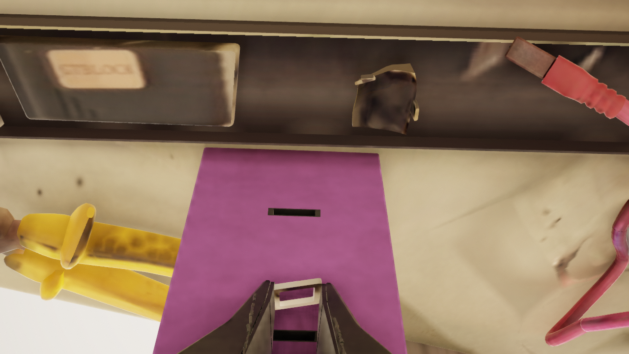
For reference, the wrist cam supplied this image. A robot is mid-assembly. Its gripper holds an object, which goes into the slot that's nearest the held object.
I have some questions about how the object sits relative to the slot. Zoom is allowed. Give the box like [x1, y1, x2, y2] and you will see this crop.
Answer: [200, 224, 330, 354]
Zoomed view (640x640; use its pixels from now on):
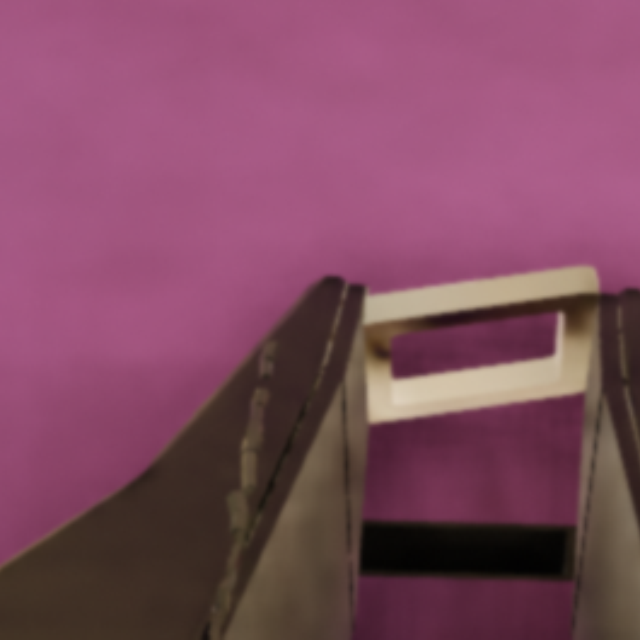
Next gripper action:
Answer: Swing the object's back end 11.8° farther from the camera, pivoting on its leading end. Roll it 10.6° clockwise, as seen from its back end. Shift the object 1.8 mm left and 5.5 mm closer to the camera. Then guide it straight in.
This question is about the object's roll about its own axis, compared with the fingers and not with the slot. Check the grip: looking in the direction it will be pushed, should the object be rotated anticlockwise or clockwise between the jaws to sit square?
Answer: It should be rotated clockwise between the jaws.
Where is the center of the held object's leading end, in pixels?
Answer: [474, 395]
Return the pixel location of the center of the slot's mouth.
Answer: [438, 549]
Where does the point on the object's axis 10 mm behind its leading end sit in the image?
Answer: [477, 321]
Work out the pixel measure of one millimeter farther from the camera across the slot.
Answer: 15.1
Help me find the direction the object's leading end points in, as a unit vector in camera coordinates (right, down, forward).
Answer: [-0.05, 0.60, 0.80]
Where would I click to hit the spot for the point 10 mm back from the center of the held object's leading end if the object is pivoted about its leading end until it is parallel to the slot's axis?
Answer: [478, 288]
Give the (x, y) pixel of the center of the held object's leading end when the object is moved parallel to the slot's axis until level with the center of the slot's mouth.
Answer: [471, 469]
